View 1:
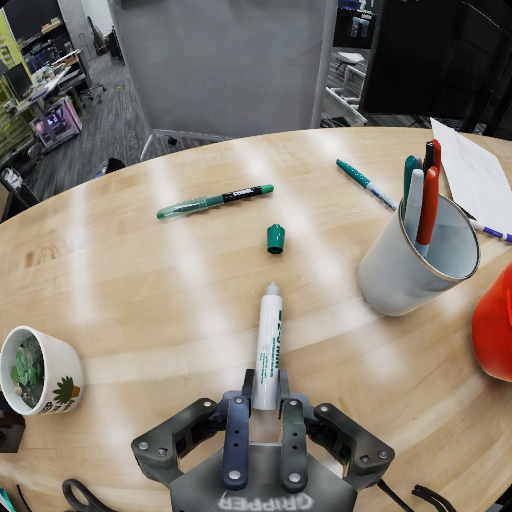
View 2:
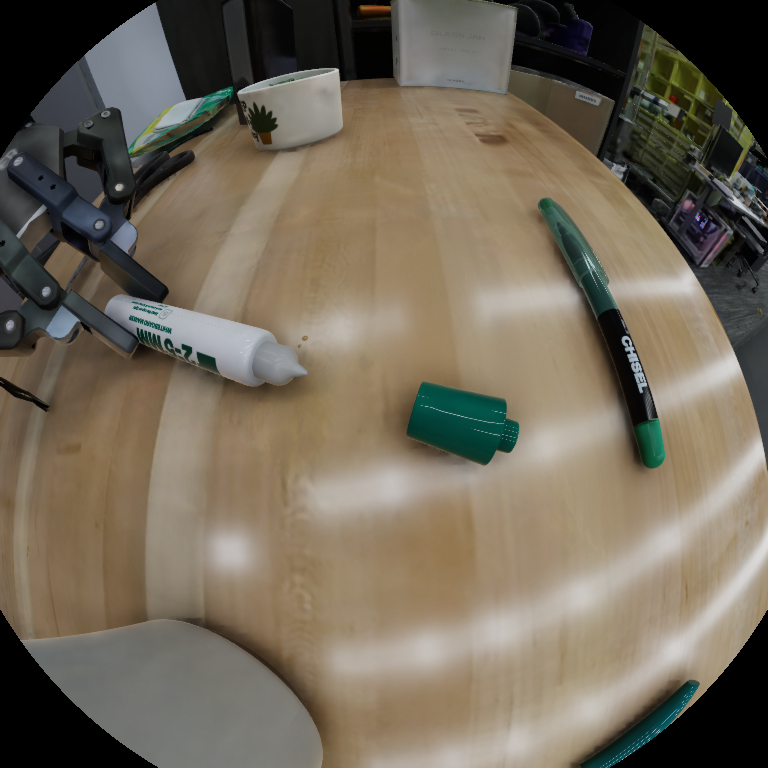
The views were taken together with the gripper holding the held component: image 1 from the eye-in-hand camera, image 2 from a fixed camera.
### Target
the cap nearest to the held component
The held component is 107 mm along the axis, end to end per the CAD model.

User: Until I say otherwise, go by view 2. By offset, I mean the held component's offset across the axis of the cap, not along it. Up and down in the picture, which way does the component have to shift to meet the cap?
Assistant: Down
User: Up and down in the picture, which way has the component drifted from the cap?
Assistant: Up
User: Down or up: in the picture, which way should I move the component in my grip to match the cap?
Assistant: down
